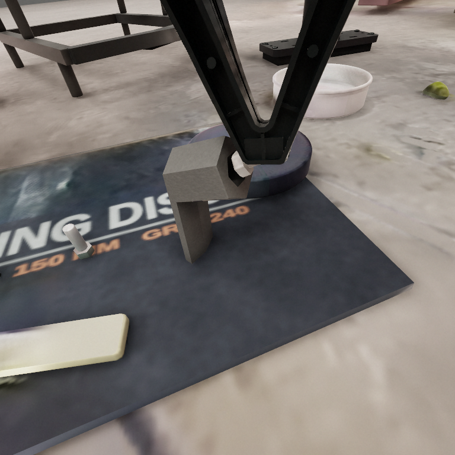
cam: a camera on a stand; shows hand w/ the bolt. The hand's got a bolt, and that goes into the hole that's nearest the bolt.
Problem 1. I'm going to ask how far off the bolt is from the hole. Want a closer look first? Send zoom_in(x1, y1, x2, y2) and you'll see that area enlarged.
zoom_in(190, 110, 290, 210)
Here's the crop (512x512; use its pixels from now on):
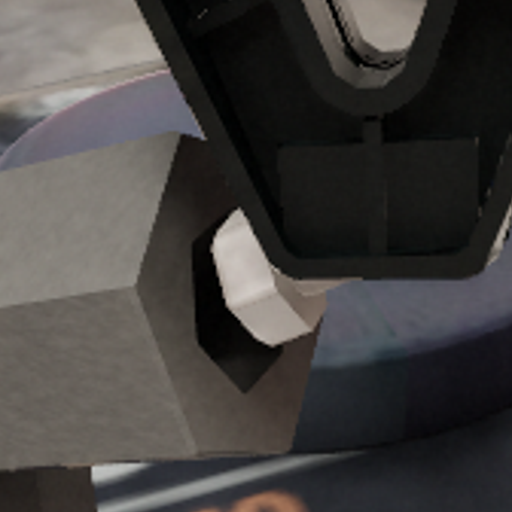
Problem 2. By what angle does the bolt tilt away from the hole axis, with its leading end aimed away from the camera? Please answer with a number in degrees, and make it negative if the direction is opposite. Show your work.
If it were straight, the bolt would be seen about 58° from end-on
It's seen about 67° from end-on
Its back end leans 67 - 58 = 9° away from the camera, so its leading end points toward the camera
So: -9
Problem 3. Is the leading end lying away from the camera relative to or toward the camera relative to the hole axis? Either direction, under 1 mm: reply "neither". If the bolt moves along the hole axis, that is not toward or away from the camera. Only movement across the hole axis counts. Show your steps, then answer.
Leading end at (243, 282), hole at (239, 301)
Gap along the axis ≈ 3.9 mm
Pushed straight in, it lands at (198, 289)
Its miss has a component of 39.1 px toward the camera
Scale that way ≈ 7.48 px/mm
Offset = 39.1 / 7.48 = 5.2 mm
So: toward
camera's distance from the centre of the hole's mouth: 10.3 cm
